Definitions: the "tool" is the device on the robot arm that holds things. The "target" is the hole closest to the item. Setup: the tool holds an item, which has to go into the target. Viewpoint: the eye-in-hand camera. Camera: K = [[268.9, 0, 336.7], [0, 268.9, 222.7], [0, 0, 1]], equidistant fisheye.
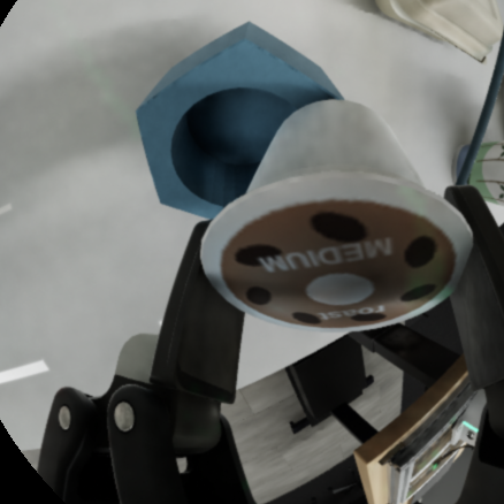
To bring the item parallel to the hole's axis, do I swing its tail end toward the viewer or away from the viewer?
away
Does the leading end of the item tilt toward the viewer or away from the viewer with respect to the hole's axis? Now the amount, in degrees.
4° away
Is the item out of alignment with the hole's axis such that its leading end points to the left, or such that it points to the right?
right
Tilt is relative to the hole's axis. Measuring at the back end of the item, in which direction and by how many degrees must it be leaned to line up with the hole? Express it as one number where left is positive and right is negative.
-13°
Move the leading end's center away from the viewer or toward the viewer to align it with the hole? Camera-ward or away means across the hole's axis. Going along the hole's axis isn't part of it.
toward
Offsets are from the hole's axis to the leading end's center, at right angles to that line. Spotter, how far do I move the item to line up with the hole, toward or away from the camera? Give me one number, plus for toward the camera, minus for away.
+3 mm
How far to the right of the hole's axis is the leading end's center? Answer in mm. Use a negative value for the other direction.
28
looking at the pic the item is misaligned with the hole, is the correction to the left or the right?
to the left
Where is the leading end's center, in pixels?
[334, 154]
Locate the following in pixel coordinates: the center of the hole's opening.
[241, 156]
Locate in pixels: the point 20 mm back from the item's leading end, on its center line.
[336, 199]
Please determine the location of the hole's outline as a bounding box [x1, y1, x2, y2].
[171, 88, 312, 208]
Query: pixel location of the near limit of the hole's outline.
[220, 90]
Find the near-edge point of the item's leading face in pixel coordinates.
[330, 97]
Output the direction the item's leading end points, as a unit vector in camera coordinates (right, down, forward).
[-0.02, -0.74, 0.68]
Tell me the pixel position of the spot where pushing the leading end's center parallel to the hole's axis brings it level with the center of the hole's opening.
[330, 144]
